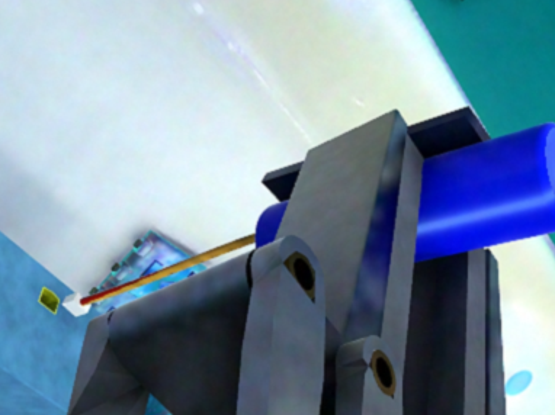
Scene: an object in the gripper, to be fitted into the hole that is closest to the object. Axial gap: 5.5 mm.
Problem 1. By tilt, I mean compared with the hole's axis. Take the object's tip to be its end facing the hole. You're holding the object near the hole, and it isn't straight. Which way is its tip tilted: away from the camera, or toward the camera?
away
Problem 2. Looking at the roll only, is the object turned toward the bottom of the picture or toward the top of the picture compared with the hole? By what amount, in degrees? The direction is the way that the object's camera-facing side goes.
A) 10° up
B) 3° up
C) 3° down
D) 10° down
A
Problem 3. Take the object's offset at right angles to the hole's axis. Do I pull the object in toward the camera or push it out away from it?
Pull it in toward the camera, 2 mm.
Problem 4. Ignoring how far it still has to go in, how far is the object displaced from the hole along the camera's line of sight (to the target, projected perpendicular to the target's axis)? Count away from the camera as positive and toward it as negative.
+2 mm
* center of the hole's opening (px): (49, 299)
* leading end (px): (71, 305)
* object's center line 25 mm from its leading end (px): (128, 291)
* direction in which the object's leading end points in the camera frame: [-0.75, 0.19, 0.63]
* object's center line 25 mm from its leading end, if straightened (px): (142, 288)
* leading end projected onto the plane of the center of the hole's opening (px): (56, 309)
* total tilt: 12°
